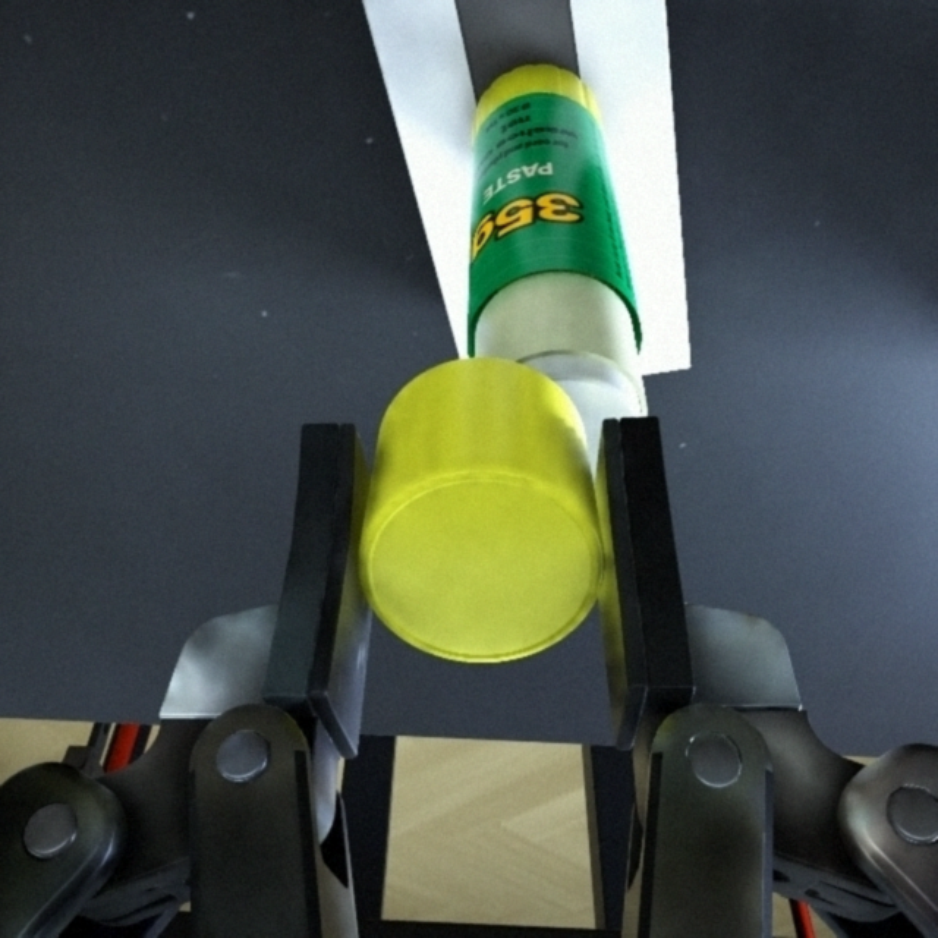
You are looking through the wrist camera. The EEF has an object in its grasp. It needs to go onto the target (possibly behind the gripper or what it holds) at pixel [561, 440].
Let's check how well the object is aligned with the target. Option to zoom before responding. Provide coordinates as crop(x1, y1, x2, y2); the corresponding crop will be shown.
crop(220, 200, 760, 740)
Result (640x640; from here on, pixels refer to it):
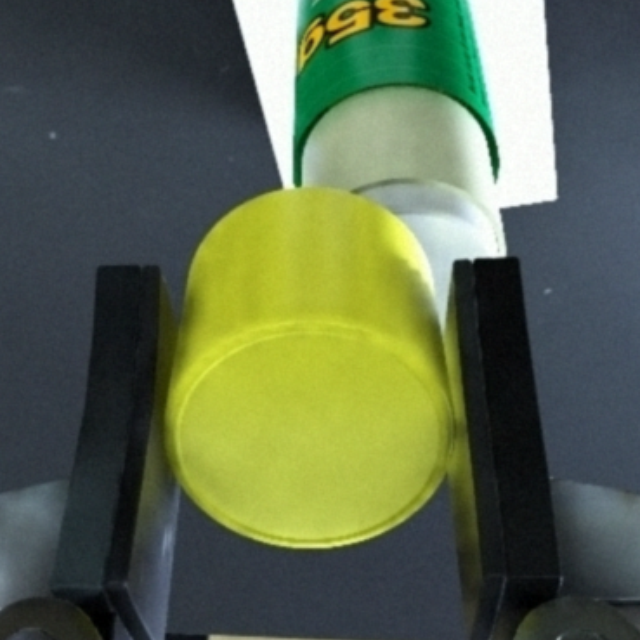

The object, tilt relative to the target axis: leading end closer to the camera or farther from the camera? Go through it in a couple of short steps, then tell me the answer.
Leading end at (309, 297)
20 mm back along its center line: (309, 392)
If it were straight, that would be at (308, 420)
The difference has a component of 25.1 px closer to the camera
At about 6.13 px/mm, that's 25.1 / 6.13 = 4.1 mm
Its tail end leans asin(4.1 / 20) = 12° that way, so its leading end points farther from the camera
Answer: Farther

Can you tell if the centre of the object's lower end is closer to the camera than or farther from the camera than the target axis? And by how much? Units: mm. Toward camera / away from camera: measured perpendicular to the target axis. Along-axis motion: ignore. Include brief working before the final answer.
Leading end at (309, 297), target at (404, 285)
Gap along the axis ≈ 5.8 mm
Pushed straight on, it lands at (310, 267)
Its miss has a component of 22.2 px closer to the camera
Scale that way ≈ 5.85 px/mm
Offset = 22.2 / 5.85 = 3.8 mm
Answer: Closer, 3.8 mm

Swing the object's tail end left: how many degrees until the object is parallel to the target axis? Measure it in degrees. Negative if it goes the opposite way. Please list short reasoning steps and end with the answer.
Leading end at (309, 297)
20 mm back along its center line: (309, 392)
If it were straight, that would be at (308, 420)
The difference has a component of 2.8 px right
At about 9.12 px/mm, that's 2.8 / 9.12 = 0.3 mm
Its tail end leans asin(0.3 / 20) = 1° that way, so its leading end points left
Answer: +1
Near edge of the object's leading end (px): (302, 186)
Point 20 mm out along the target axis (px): (413, 401)
